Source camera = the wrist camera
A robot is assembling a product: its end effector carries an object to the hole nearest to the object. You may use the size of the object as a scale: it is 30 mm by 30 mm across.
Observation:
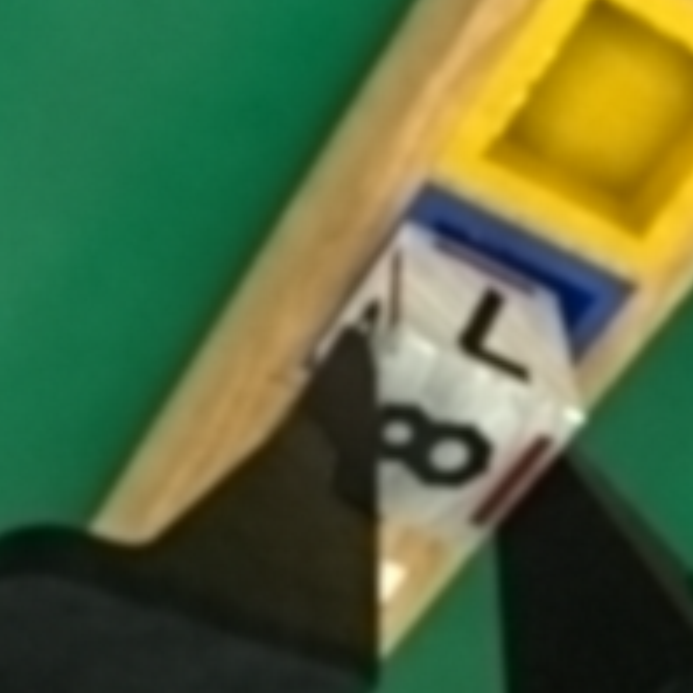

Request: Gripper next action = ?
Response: Move the object 0.6 cm right and 0.3 cm away from the camera. Then guide it straight in.

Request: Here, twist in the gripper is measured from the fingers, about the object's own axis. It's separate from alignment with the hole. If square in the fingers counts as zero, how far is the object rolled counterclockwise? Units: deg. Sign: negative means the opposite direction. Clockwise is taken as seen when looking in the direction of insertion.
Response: 0
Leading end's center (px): [436, 321]
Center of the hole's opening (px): [469, 326]
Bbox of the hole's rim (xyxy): [343, 219, 595, 421]
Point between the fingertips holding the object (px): [440, 381]
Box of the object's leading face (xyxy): [317, 219, 556, 413]
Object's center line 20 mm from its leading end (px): [439, 402]
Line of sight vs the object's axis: 37 degrees

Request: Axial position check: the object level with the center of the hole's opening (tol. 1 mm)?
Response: Yes
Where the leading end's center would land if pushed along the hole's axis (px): [436, 318]
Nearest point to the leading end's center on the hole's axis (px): [469, 330]
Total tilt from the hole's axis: 1 degree
